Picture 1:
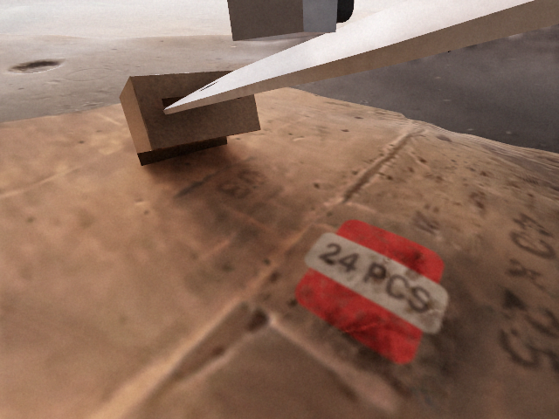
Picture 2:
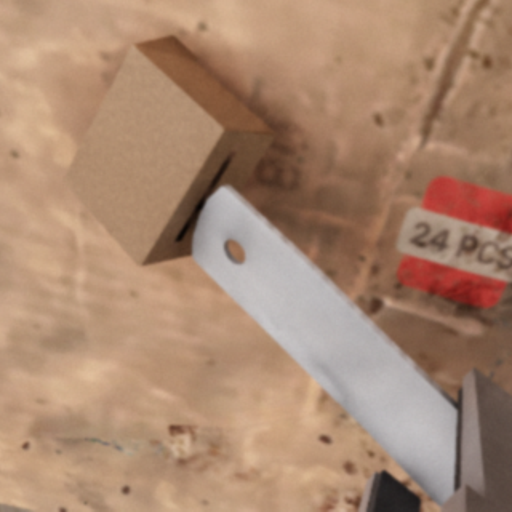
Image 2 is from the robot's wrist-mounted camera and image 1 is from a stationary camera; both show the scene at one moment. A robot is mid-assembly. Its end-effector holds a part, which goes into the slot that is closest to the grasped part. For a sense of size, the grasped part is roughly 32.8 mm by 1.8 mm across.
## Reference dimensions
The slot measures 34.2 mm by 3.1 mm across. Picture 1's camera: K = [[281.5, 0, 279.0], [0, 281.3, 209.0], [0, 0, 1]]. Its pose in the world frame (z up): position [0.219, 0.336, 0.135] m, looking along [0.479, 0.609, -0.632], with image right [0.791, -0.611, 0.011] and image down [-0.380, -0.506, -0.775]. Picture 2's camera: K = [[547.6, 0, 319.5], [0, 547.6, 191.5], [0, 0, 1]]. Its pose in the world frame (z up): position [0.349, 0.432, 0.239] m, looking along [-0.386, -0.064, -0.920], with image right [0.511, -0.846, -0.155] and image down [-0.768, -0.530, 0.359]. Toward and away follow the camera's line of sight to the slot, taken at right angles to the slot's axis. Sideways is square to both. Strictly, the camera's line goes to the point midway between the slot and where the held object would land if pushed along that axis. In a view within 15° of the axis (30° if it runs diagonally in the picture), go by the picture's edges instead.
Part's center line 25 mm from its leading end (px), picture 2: (261, 273)
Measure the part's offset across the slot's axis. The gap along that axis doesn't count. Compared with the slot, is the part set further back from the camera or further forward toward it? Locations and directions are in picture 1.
Further forward
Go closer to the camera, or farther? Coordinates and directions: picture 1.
Farther.
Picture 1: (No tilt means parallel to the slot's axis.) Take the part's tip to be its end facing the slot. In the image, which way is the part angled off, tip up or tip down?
Tip up
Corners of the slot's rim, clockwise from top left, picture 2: (230, 151), (237, 151), (180, 241), (173, 242)
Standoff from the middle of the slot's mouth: 3.2 mm
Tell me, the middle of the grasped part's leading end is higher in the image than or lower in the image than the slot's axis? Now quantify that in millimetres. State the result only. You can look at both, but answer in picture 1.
2.9 mm higher
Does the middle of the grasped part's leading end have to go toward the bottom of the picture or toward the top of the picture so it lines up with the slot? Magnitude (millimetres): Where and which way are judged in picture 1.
2.9 mm down
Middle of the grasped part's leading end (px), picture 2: (201, 214)
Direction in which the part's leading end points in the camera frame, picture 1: [-0.55, -0.23, 0.81]
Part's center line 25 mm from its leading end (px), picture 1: (221, 84)
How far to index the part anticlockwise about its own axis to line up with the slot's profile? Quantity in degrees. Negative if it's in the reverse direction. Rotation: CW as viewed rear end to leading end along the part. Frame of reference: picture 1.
-20
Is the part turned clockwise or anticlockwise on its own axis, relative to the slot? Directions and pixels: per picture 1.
Anticlockwise
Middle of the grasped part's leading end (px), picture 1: (197, 92)
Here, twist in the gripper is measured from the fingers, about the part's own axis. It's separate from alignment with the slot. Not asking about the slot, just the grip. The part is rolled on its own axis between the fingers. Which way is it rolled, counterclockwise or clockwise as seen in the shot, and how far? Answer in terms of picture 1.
Counterclockwise, 20°
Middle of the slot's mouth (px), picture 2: (204, 198)
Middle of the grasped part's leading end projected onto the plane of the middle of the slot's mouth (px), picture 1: (195, 94)
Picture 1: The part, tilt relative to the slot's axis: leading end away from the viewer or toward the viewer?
Away
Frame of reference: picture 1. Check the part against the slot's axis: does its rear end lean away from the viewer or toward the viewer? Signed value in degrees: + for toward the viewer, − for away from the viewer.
4
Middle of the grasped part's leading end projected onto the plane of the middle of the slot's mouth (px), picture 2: (194, 207)
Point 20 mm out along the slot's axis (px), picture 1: (223, 87)
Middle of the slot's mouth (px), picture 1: (204, 98)
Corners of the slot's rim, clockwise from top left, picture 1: (161, 98), (240, 90), (241, 98), (163, 107)
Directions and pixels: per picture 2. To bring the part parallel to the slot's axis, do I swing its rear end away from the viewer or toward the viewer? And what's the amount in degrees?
5° toward
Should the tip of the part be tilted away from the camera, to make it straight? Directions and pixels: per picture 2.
Yes
